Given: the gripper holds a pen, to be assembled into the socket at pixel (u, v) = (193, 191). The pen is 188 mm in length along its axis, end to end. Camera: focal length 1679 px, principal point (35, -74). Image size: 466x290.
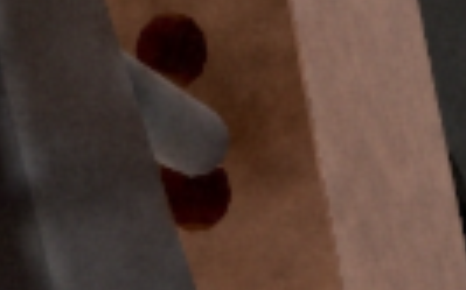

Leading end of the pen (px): (199, 144)
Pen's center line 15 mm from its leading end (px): (163, 123)
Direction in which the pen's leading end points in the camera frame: [0.33, 0.26, 0.91]
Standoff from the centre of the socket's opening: 0.51 cm
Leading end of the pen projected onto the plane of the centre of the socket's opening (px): (218, 144)
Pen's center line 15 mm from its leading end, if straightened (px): (138, 141)
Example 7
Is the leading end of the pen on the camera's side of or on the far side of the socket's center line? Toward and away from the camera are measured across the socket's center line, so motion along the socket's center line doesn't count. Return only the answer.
Camera's side
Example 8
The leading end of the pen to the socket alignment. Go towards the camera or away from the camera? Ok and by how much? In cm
Away, 0.31 cm
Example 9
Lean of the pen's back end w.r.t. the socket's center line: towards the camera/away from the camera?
Towards
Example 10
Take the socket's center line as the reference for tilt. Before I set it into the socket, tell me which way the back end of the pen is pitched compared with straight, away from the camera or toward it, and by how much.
Toward the camera by 10°
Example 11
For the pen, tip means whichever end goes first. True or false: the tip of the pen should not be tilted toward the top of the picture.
False
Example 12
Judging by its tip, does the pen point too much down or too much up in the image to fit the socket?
down
